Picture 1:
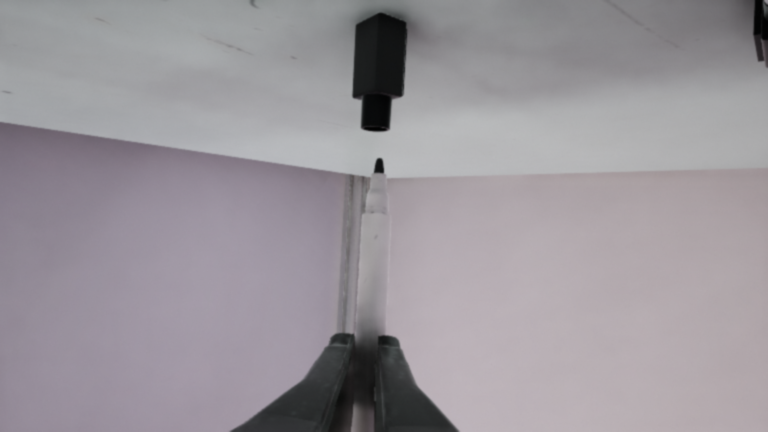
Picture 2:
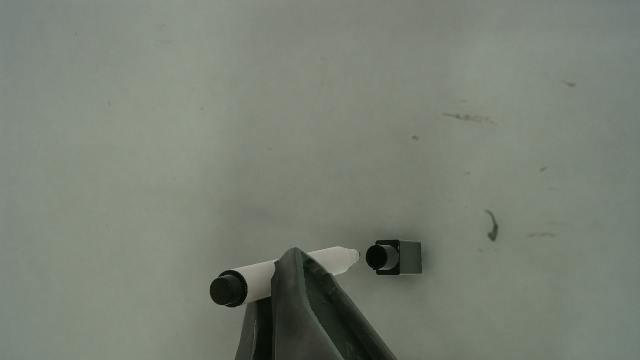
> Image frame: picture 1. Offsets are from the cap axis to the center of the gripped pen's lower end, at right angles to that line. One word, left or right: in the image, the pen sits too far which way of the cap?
right
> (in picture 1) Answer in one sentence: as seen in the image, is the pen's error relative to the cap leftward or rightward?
Its error is rightward.
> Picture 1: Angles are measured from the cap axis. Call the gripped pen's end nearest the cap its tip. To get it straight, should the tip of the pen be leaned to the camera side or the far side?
Lean it 8° to the camera side.
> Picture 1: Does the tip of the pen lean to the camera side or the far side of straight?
It leans to the far side, by 8°.
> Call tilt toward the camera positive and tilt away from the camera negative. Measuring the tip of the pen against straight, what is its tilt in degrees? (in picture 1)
-8°
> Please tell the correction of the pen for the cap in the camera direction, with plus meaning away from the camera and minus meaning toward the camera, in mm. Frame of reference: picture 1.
-2.5 mm
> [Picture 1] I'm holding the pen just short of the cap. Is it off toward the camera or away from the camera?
It's off away from the camera.
